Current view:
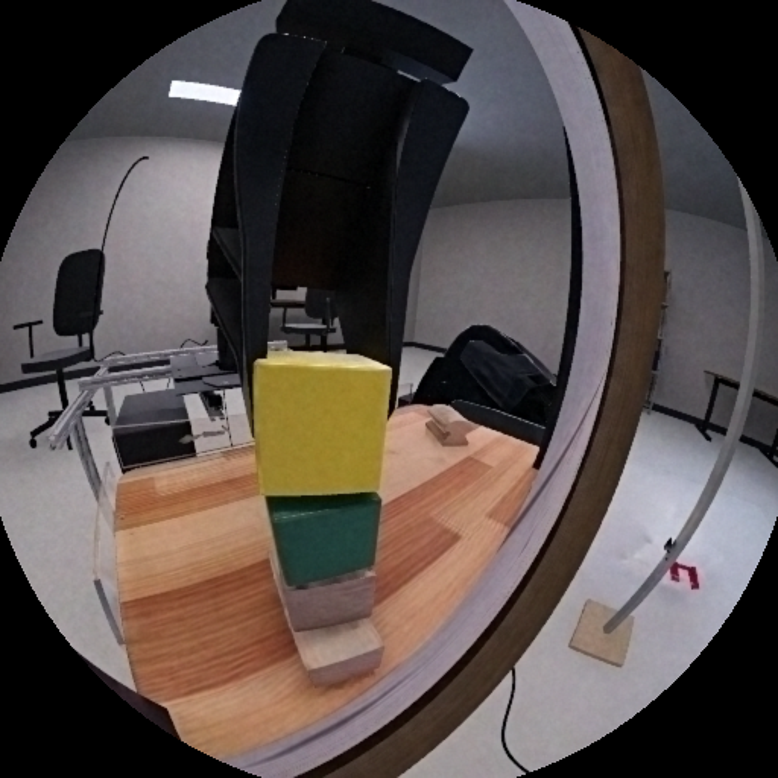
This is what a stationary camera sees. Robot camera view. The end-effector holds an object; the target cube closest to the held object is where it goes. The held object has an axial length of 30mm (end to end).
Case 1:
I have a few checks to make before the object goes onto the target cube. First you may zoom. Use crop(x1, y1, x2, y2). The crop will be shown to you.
crop(250, 290, 490, 530)
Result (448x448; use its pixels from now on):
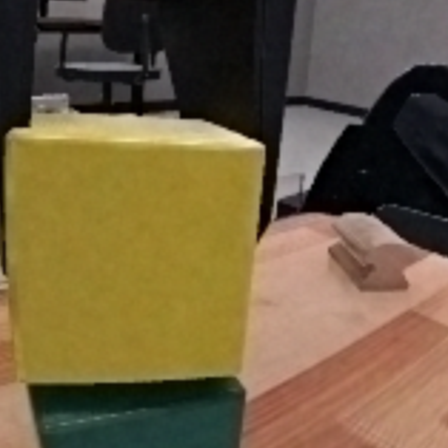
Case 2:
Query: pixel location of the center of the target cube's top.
[118, 348]
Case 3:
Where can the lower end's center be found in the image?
[120, 330]
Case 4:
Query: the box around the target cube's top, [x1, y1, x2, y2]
[14, 291, 252, 431]
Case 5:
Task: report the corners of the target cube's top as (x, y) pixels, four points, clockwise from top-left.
[14, 310], [175, 291], [252, 389], [36, 431]
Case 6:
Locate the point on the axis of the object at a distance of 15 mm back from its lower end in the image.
[122, 232]
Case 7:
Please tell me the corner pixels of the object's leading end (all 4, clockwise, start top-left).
[28, 290], [193, 289], [244, 377], [15, 387]
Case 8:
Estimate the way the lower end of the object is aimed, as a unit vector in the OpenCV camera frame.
[-0.10, 0.98, 0.19]
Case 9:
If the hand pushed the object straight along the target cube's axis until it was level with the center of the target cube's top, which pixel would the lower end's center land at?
[120, 347]
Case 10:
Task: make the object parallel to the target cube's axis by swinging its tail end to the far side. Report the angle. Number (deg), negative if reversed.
-5
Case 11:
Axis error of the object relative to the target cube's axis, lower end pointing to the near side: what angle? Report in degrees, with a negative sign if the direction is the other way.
5
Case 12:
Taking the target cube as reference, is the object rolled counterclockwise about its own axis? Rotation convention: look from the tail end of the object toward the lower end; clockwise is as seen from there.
No
